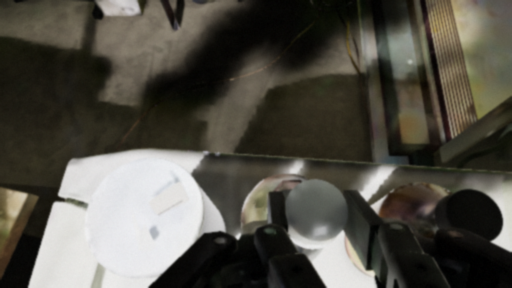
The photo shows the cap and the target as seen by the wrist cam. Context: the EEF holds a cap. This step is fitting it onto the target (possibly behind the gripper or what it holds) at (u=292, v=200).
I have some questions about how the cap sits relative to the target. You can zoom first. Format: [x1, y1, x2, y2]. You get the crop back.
[210, 128, 370, 288]
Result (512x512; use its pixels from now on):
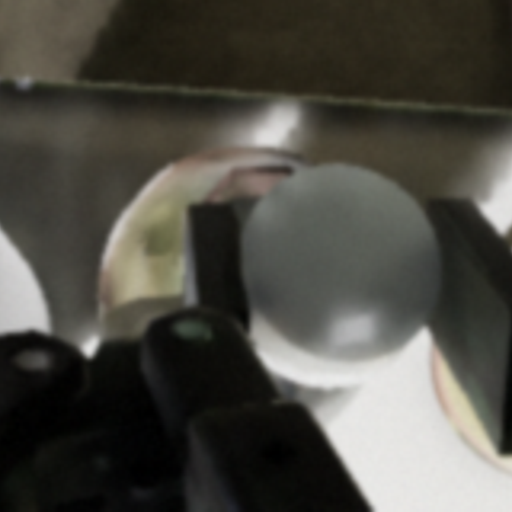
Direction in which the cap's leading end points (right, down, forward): [-0.02, 0.43, 0.90]
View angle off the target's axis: 12 degrees
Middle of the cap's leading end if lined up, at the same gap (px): (268, 223)
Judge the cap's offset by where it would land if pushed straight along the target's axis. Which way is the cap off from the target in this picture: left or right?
right
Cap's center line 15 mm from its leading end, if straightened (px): (334, 274)
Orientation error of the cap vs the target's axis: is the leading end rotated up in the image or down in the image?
Down
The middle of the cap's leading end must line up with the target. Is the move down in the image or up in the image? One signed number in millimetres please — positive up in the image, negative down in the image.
10.9
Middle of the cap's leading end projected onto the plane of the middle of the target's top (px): (317, 296)
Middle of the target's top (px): (265, 232)
